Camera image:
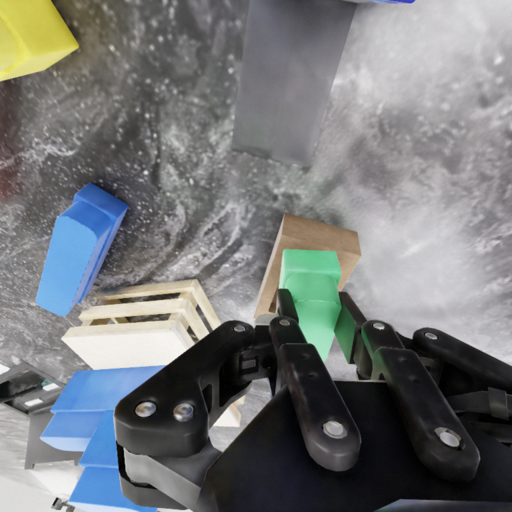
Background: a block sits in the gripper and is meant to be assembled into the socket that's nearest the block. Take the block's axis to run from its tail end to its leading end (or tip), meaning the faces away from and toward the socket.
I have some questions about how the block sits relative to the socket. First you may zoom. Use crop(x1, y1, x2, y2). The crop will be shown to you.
crop(230, 150, 430, 350)
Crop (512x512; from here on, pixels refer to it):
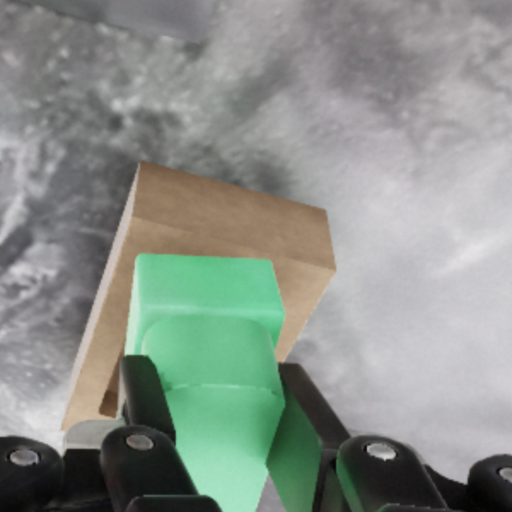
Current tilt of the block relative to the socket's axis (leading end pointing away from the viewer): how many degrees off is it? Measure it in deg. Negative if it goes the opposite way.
-1
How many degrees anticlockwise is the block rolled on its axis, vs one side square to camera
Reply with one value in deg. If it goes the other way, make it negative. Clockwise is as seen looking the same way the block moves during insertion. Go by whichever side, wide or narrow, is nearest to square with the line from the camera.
-12
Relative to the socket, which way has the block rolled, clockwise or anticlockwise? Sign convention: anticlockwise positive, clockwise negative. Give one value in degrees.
+10
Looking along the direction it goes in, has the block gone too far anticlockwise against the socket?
Yes
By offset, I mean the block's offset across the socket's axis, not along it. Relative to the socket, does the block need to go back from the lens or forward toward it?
Back from the lens, 19 mm.
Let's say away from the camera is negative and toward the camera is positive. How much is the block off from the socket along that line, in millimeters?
+19 mm
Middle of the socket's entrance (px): (177, 359)
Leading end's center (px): (186, 350)
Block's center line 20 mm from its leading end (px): (193, 411)
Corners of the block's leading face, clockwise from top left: (136, 252), (272, 258), (226, 431), (115, 425)
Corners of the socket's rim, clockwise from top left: (154, 262), (273, 294), (196, 439), (97, 413)
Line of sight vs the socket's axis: 45°
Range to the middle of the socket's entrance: 22.9 cm
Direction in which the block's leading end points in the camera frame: [0.03, -0.65, 0.76]
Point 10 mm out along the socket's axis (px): (175, 385)
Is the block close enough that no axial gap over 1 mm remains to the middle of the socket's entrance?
No
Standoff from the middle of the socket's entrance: 15 mm
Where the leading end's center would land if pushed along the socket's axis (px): (188, 310)
